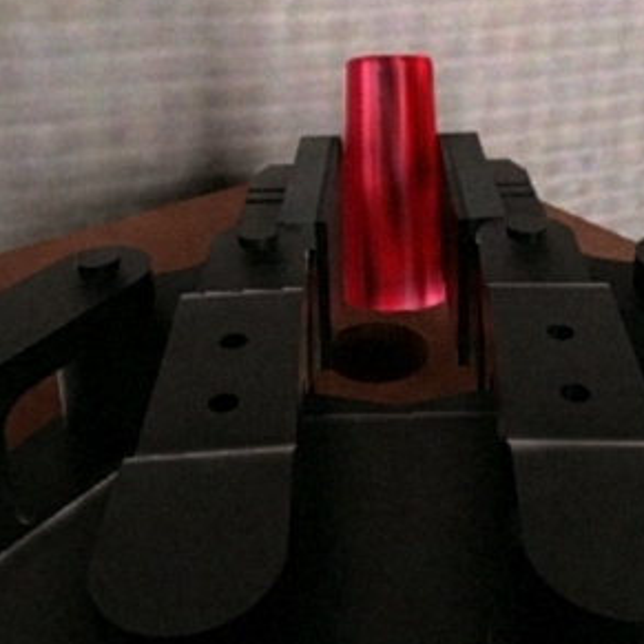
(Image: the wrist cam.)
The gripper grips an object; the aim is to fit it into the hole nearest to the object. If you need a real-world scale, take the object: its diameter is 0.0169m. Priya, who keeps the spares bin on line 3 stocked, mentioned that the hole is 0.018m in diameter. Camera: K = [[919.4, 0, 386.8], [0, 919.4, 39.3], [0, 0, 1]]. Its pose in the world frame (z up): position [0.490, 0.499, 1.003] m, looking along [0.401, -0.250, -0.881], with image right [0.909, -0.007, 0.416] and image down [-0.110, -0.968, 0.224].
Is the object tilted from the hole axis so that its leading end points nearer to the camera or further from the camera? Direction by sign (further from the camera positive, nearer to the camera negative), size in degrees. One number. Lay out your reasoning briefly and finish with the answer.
If it were straight, the object would be seen about 60° from end-on
It's seen about 78° from end-on
Its tail end leans 78 - 60 = 18° further from the camera, so its leading end points nearer to the camera
So: -18
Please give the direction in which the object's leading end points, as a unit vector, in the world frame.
[-0.11, -0.95, 0.28]
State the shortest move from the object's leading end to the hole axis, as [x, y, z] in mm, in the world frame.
[-3.7, 0.0, 0.7]
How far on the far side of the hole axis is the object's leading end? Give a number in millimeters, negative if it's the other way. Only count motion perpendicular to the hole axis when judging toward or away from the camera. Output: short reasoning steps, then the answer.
Leading end at [394, 298], hole at [376, 351]
Gap along the axis ≈ 8.6 mm
Pushed straight in, it lands at [394, 343]
Its miss has a component of 7.3 px further from the camera
Scale that way ≈ 3.34 px/mm
Offset = 7.3 / 3.34 = 2.2 mm
So: 2.2
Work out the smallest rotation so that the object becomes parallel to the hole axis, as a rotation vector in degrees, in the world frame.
[17, 0, 6]
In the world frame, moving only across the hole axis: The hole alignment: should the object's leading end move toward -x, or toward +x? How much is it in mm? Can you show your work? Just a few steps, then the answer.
Move to the right ≈ -3.1 mm, along [0.91, -0.01, 0.41]
Move further from the camera ≈ -2.2 mm, along [0.41, 0.00, -0.91]
x: -3.1 × 0.91 + -2.2 × 0.41 = -3.7 mm
So: -x, 3.7 mm
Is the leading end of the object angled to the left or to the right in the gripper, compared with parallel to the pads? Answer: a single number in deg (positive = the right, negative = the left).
0
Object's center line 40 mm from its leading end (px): [388, 63]
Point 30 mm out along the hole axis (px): [375, 186]
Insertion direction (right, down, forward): [0.00, 0.97, 0.25]
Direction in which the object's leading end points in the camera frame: [0.03, 1.00, -0.06]
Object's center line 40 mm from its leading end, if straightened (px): [395, 72]
